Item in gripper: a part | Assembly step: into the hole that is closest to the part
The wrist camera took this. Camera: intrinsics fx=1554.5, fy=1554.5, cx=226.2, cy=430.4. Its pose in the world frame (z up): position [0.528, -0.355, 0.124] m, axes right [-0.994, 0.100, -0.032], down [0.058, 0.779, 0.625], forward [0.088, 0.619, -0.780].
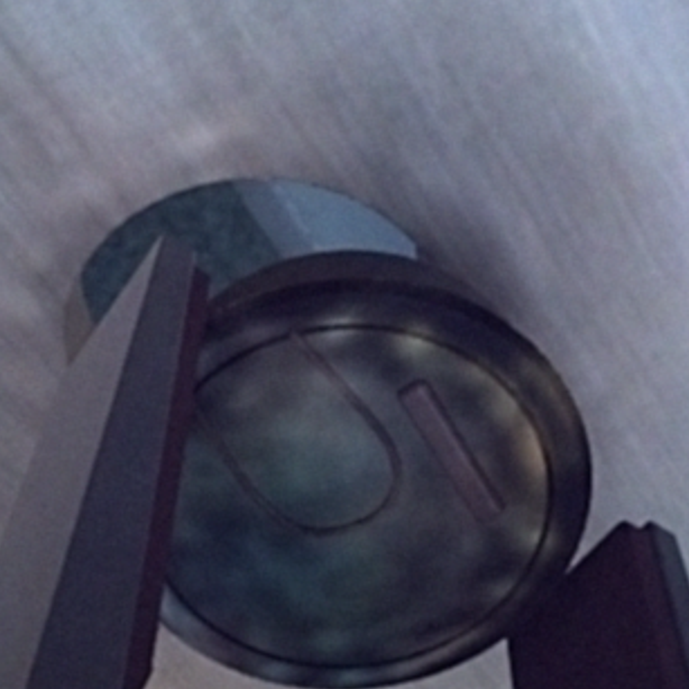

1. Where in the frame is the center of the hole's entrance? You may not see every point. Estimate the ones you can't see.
[257, 349]
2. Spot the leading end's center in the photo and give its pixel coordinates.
[344, 428]
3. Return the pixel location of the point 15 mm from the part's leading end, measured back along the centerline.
[352, 504]
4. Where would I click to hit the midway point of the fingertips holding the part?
[372, 467]
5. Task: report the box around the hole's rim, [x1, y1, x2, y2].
[66, 181, 449, 494]
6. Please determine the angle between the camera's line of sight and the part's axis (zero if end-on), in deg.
30.5°
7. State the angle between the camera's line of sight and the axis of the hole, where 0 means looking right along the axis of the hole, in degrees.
35.7°
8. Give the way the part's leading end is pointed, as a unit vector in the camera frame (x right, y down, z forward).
[0.01, -0.51, 0.86]
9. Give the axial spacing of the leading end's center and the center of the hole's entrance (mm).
15 mm
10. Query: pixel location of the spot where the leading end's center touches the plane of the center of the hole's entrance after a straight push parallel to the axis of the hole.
[341, 346]
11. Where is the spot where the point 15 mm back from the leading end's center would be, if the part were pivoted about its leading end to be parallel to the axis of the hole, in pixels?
[348, 522]
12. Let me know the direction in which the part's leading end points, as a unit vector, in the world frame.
[0.04, 0.14, -0.99]
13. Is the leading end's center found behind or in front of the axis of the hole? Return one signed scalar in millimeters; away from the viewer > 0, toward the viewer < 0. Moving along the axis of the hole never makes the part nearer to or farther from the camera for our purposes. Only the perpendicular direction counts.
0
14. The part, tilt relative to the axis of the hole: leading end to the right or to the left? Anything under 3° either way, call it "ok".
ok
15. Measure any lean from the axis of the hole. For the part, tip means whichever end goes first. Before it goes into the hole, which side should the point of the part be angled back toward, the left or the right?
It should be angled back toward the right.
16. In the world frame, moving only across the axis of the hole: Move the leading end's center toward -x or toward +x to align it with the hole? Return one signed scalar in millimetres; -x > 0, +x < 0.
-10
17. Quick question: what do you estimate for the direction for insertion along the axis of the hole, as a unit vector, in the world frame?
[0.00, 0.00, -1.00]
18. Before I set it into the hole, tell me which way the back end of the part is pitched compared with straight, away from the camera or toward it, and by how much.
Toward the camera by 8.3°
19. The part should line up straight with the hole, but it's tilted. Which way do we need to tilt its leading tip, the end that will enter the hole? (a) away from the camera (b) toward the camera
b
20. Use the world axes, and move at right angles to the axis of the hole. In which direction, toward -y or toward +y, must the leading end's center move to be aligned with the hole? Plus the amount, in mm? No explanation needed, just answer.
0 mm
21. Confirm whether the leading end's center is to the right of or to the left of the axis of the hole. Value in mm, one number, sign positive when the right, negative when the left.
10
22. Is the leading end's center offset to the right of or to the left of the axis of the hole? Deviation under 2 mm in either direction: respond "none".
right
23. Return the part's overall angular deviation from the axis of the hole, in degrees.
8.4°
